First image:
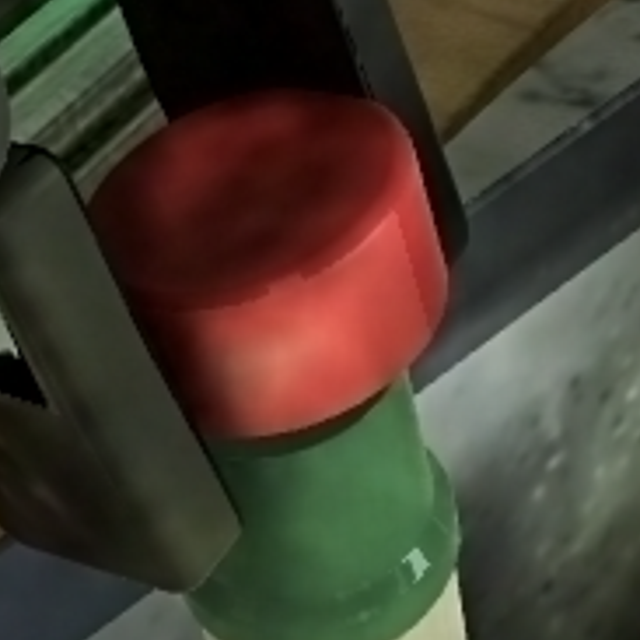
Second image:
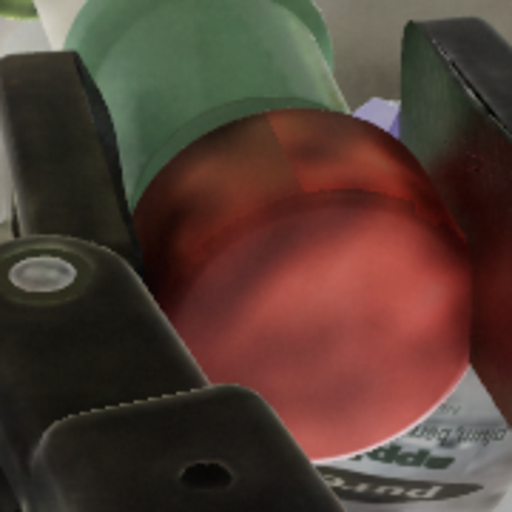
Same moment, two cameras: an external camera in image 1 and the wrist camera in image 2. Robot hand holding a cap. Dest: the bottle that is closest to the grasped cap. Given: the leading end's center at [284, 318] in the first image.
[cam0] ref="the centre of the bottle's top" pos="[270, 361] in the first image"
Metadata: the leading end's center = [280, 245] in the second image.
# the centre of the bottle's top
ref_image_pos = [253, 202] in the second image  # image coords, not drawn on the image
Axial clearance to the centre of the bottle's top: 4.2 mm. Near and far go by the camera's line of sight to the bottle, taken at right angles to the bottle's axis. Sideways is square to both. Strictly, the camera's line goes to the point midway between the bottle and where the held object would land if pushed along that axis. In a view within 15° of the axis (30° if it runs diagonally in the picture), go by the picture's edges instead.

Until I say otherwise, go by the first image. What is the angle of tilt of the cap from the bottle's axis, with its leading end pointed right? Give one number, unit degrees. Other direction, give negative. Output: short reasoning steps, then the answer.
Leading end at [284, 318]
10 mm back along its center line: [248, 218]
If it were straight, that would be at [258, 219]
The difference has a component of 9.6 px left
At about 13.49 px/mm, that's 9.6 / 13.49 = 0.7 mm
Its back end leans asin(0.7 / 10) = 4° that way, so its leading end points right
Answer: 4

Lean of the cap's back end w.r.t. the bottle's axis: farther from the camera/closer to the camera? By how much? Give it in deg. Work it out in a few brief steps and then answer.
If it were straight, the cap would be seen about 49° from end-on
It's seen about 52° from end-on
Its back end leans 52 - 49 = 3° farther from the camera, so its leading end points closer to the camera
Answer: 3° farther
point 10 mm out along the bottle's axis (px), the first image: [244, 267]
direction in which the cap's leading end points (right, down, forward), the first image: [0.29, 0.72, 0.63]
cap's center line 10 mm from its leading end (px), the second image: [311, 312]
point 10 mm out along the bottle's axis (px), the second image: [284, 275]
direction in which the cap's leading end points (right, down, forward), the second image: [-0.09, -0.47, 0.88]
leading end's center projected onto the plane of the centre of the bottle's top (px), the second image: [267, 215]
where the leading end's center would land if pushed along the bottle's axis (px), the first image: [294, 356]
